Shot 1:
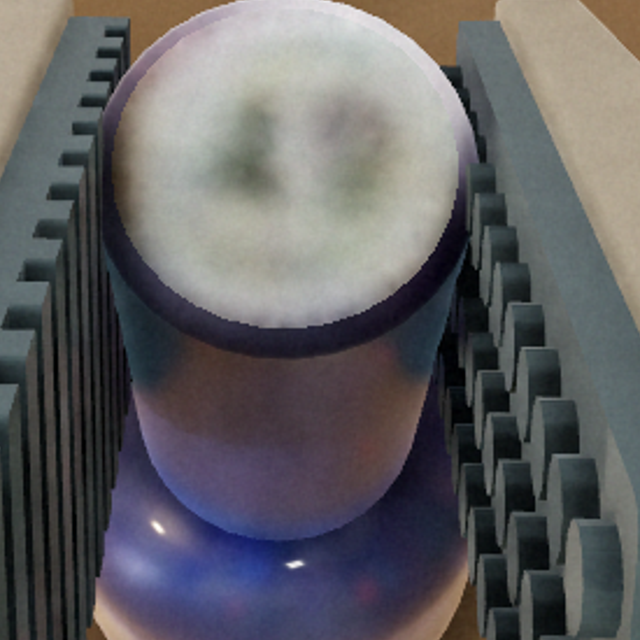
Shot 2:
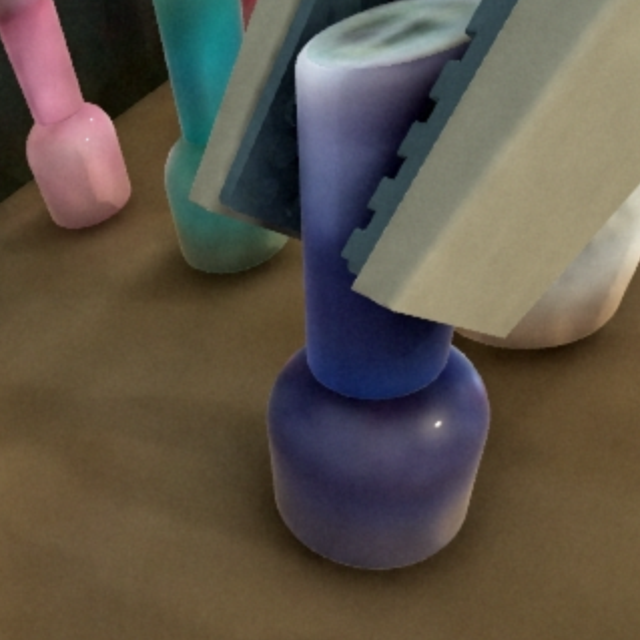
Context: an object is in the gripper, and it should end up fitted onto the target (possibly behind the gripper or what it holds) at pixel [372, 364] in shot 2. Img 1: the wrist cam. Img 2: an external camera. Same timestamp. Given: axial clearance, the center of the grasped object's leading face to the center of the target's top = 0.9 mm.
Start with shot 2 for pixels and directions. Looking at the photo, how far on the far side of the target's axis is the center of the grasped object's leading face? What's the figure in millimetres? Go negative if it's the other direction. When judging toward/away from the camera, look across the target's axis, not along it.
0.6
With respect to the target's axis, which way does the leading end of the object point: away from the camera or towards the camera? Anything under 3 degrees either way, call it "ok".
ok
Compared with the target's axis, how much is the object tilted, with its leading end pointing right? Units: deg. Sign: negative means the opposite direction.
-1
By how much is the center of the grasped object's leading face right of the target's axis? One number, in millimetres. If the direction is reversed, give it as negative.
0.1
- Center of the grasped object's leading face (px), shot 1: [278, 408]
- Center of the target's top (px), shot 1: [272, 404]
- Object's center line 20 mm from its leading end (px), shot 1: [281, 299]
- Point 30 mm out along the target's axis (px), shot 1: [272, 212]
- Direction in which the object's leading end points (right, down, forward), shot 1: [0.01, 0.32, 0.95]
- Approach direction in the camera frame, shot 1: [0.02, 0.34, 0.94]
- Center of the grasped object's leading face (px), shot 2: [373, 356]
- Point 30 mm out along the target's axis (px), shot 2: [386, 138]
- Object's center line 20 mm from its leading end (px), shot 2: [384, 219]
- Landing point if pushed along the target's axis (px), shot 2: [373, 361]
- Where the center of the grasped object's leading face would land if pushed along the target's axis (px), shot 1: [278, 412]
